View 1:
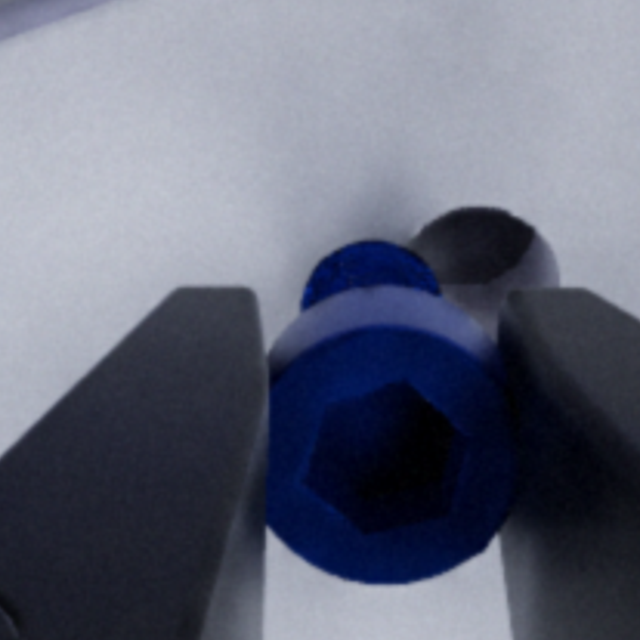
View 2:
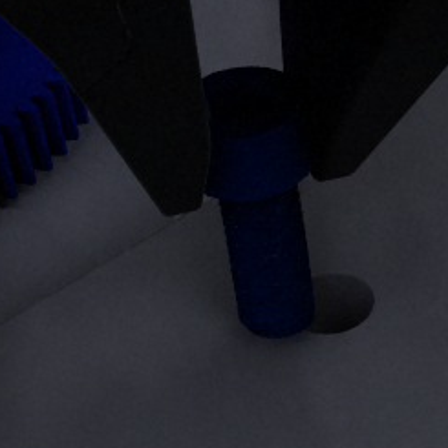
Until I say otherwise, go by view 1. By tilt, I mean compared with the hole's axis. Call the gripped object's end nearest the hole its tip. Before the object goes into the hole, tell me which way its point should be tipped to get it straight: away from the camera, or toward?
Toward
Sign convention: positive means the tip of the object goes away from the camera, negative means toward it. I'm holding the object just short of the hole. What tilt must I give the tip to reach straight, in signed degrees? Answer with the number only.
-4
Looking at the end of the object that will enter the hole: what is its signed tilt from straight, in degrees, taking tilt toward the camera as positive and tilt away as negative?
-4°
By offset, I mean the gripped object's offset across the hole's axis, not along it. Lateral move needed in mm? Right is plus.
6.2 mm
